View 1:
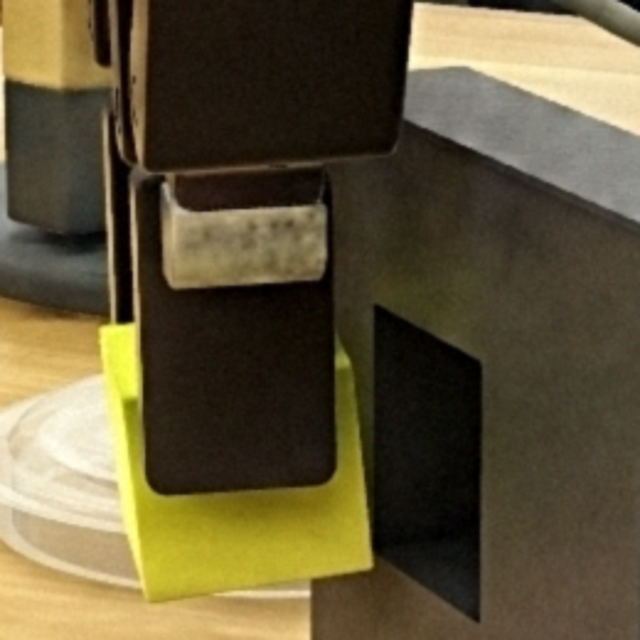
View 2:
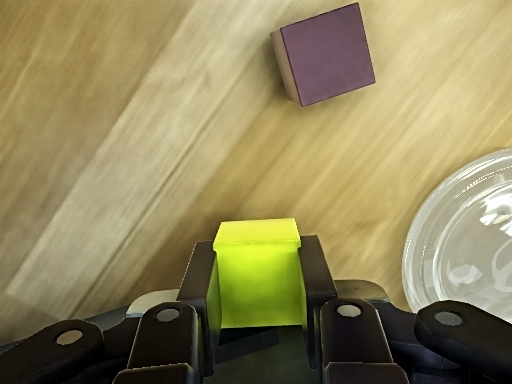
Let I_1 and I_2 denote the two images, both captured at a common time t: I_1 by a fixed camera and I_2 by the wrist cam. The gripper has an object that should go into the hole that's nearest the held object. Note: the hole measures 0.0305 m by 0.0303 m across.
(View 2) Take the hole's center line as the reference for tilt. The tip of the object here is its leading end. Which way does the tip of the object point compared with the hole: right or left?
Left
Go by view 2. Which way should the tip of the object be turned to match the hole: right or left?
Right
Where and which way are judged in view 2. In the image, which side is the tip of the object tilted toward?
Left
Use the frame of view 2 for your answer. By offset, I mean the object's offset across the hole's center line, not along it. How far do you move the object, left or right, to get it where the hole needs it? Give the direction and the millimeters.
12.2 mm left
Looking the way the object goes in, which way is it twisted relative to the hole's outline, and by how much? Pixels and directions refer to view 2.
Clockwise, 5°
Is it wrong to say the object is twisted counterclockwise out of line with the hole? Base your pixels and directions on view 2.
Yes
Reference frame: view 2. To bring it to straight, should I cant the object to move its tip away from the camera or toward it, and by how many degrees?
Tip away from the camera, 5°
